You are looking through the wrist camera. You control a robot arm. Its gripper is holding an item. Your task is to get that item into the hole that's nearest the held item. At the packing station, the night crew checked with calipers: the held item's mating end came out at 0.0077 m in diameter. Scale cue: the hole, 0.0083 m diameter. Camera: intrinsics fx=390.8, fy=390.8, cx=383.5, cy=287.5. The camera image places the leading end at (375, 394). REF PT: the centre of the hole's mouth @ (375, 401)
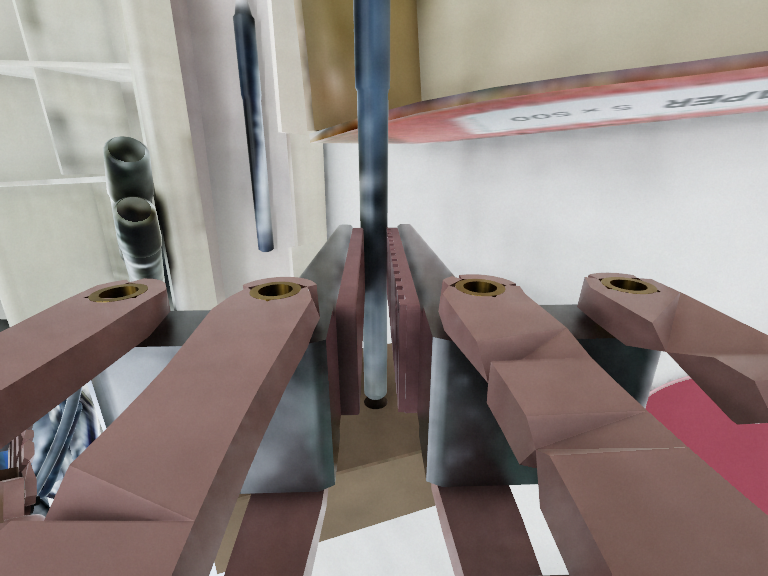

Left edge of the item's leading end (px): (364, 394)
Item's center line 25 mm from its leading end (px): (375, 331)
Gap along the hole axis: 5.0 mm
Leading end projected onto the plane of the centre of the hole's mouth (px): (375, 406)
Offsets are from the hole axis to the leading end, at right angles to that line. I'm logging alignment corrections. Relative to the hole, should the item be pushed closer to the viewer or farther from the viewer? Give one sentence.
It should be pushed farther from the viewer.
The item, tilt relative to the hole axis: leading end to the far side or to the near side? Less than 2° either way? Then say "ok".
Far side
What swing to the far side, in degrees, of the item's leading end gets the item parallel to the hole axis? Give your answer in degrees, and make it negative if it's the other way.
-4
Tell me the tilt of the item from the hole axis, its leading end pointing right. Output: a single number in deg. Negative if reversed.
1
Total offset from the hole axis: 2.5 mm
